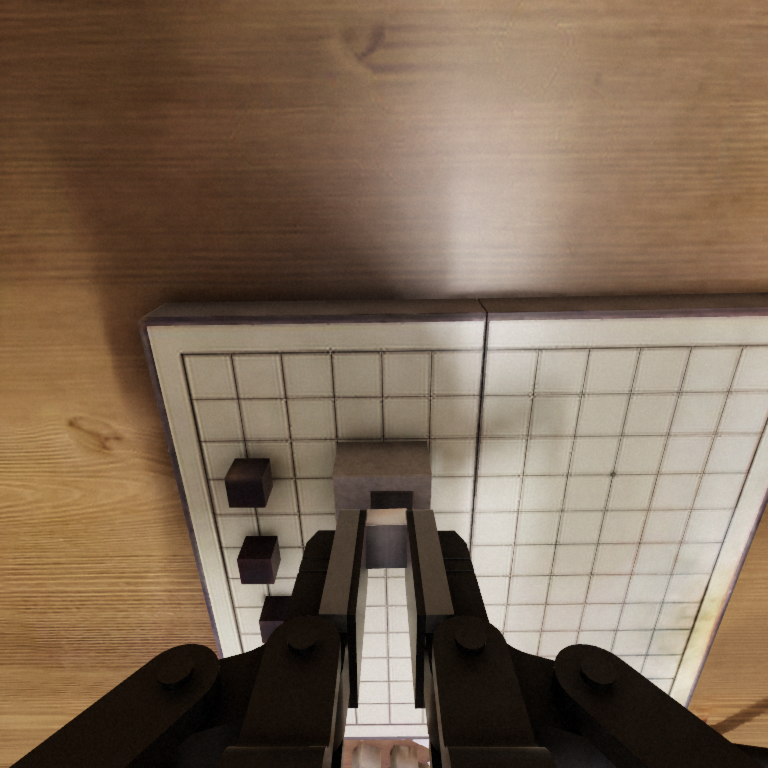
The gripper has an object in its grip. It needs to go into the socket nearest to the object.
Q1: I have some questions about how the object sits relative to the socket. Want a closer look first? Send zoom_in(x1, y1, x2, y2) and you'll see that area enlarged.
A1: zoom_in(320, 460, 440, 580)
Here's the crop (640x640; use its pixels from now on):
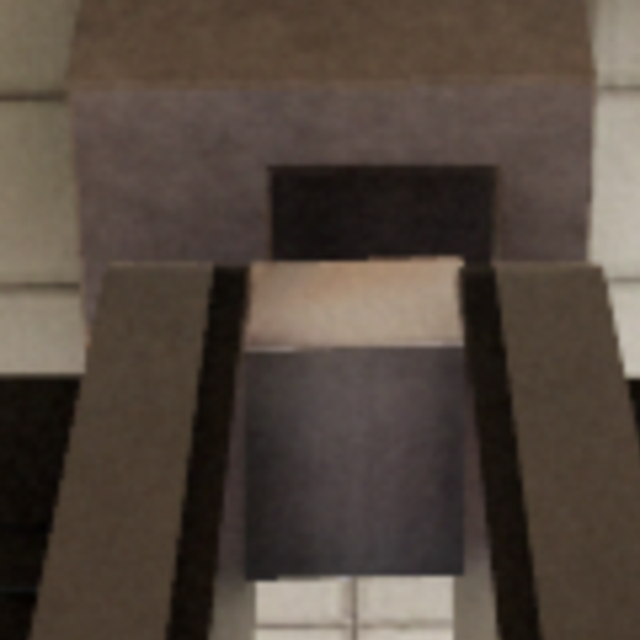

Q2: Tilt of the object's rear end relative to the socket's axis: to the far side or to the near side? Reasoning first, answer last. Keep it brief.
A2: If it were straight, the object would be seen about 41° from end-on
It's seen about 23° from end-on
Its rear end leans 41 - 23 = 18° to the near side, so its leading end points to the far side
=> Near side

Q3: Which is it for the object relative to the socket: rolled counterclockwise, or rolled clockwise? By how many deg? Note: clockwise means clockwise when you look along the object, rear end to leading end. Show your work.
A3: Across its leading end, its midline runs from (240, 370) to (466, 364)
Matched to the socket, that would run from (240, 368) to (466, 366)
So it's rolled about 1° counterclockwise
=> Counterclockwise, 1°

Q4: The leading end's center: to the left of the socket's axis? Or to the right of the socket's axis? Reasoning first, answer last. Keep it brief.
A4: Leading end at (353, 367), socket at (382, 260)
Gap along the axis ≈ 7.7 mm
Pushed straight in, it lands at (353, 265)
Its miss has a component of 29.2 px left
Scale that way ≈ 19.23 px/mm
Offset = 29.2 / 19.23 = 1.5 mm
=> Left
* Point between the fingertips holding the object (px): (353, 526)
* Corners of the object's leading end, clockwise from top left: (236, 263), (463, 256), (469, 470), (245, 476)
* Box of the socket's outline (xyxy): [261, 164, 501, 352]
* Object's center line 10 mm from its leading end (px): (352, 457)
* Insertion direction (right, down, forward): [0.00, -0.41, 0.91]
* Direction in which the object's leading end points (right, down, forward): [0.01, -0.11, 0.99]
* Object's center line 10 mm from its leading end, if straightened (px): (353, 518)
